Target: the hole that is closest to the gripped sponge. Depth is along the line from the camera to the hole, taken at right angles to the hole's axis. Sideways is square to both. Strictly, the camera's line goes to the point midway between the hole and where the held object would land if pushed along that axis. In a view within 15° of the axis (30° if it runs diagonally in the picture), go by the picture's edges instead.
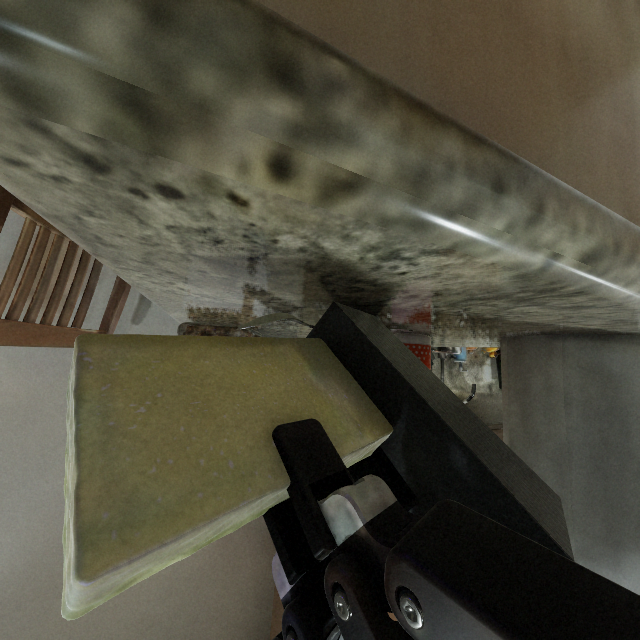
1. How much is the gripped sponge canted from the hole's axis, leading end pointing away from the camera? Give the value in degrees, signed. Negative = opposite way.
-5.5
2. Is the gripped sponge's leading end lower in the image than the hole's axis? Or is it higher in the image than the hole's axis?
Higher
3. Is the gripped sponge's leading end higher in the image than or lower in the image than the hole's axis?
Higher
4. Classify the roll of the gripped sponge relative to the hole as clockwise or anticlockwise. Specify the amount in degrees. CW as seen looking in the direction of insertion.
Anticlockwise, 1.0 deg
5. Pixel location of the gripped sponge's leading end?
(344, 390)
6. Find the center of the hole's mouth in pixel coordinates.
(355, 446)
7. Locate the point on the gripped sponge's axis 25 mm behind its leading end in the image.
(314, 396)
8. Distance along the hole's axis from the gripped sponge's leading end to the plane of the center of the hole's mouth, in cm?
0.2 cm
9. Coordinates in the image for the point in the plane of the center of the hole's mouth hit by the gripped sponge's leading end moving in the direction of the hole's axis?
(346, 390)
